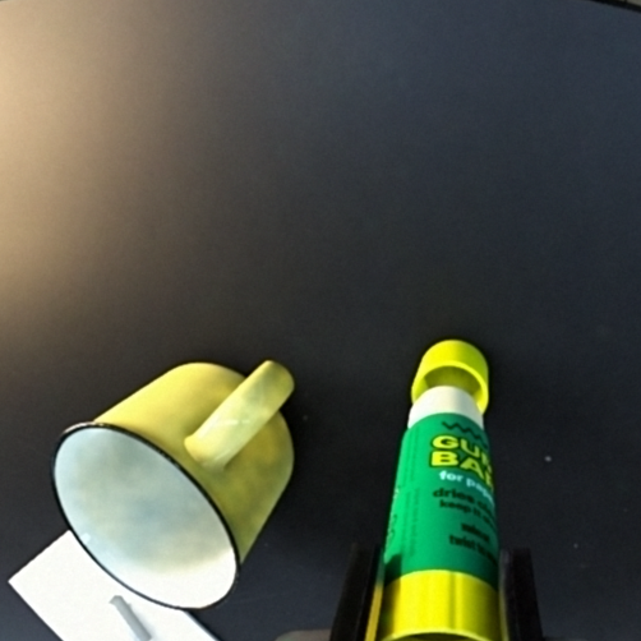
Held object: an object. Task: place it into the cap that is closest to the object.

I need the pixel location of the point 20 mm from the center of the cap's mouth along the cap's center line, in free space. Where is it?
(445, 419)
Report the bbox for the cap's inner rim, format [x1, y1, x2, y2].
[415, 364, 484, 427]
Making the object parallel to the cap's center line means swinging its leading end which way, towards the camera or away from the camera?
away
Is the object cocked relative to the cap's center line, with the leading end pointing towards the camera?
yes
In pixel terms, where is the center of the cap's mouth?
(449, 396)
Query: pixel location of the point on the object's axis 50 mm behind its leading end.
(443, 497)
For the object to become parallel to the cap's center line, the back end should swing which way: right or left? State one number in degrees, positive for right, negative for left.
-4.4
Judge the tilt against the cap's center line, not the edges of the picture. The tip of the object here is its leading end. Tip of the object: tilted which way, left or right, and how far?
4.4° to the left
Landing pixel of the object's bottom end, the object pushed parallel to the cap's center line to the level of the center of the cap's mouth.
(448, 400)
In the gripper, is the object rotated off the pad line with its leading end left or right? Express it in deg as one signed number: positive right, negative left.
-0.1
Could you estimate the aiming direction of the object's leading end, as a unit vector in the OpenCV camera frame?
[0.03, -0.32, 0.95]
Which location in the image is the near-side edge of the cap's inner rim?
(455, 365)
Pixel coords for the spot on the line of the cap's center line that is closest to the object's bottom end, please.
(447, 410)
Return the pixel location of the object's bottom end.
(446, 414)
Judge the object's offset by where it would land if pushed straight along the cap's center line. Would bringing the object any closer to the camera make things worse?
No
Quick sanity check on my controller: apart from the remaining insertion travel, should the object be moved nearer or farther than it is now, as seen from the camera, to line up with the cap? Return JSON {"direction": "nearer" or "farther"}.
{"direction": "nearer"}
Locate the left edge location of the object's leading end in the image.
(414, 409)
